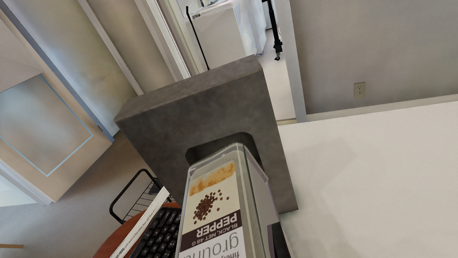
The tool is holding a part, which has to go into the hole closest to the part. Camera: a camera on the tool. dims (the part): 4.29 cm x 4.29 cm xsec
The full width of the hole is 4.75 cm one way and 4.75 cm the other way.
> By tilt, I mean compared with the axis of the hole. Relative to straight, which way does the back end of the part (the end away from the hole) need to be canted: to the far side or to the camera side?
Far side

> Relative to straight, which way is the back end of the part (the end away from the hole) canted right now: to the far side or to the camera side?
Camera side

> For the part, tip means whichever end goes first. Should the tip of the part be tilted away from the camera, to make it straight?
No

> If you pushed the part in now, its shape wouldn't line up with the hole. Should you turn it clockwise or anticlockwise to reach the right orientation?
Turn it clockwise.

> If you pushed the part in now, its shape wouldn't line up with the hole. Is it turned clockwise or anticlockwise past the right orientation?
It's turned anticlockwise past it.

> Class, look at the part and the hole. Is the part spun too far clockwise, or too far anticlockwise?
anticlockwise
